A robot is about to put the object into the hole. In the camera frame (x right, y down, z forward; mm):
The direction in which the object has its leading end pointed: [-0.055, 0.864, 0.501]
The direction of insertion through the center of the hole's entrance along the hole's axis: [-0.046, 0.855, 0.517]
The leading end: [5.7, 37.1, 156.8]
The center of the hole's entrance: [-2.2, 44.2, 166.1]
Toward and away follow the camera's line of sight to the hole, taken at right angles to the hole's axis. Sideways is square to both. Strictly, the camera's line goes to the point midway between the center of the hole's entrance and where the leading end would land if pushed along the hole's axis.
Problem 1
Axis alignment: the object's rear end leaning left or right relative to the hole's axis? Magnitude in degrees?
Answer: 0°

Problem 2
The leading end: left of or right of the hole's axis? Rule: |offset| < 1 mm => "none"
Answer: Right

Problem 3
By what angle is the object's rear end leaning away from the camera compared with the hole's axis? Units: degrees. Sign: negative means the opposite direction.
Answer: 1

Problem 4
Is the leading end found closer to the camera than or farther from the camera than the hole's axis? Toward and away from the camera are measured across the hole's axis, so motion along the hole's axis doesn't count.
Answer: Closer
